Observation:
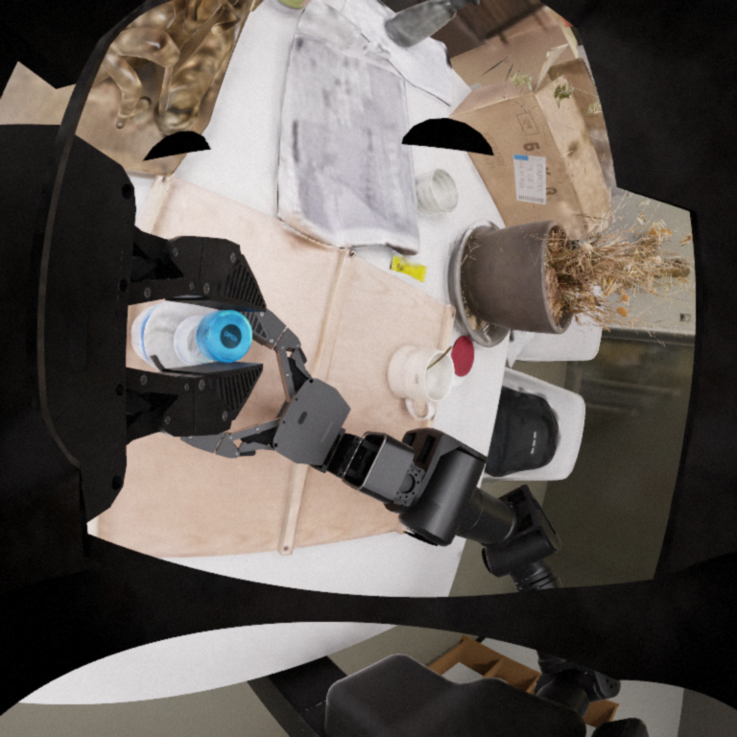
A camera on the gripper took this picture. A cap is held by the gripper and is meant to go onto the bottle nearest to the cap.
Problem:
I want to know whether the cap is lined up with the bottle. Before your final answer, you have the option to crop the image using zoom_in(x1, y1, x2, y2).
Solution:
zoom_in(160, 270, 270, 380)
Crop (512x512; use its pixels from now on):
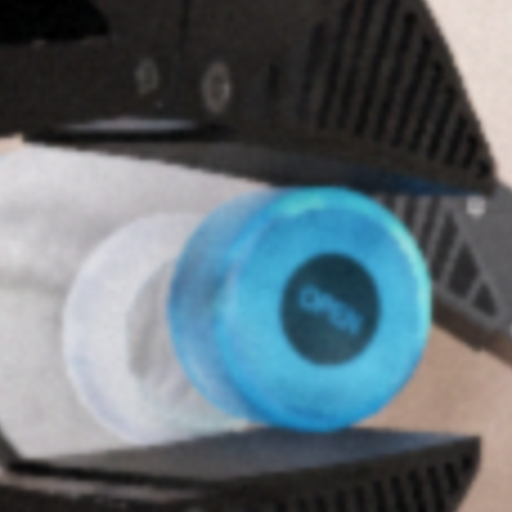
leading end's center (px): [274, 306]
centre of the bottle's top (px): [208, 337]
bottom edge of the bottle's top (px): [195, 432]
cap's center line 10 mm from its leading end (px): [306, 308]
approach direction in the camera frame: [-0.67, -0.11, 0.73]
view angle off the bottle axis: 16°
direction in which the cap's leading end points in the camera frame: [-0.74, -0.10, 0.66]
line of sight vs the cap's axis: 24°
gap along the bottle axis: 3.9 mm
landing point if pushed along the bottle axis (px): [265, 305]
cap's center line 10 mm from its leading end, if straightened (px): [299, 308]
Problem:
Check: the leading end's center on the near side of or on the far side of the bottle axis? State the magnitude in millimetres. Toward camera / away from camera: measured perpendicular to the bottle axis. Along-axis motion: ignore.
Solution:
7.4 mm to the far side
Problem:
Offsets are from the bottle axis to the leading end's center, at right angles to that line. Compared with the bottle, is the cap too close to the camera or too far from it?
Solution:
Too far
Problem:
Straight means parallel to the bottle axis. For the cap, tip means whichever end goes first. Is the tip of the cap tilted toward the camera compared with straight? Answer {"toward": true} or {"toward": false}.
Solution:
{"toward": true}
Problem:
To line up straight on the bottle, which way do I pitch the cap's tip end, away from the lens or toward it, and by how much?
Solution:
Away from the lens, 6°
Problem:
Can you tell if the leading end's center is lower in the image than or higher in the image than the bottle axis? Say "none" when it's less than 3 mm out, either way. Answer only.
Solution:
higher
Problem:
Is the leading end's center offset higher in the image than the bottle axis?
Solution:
yes
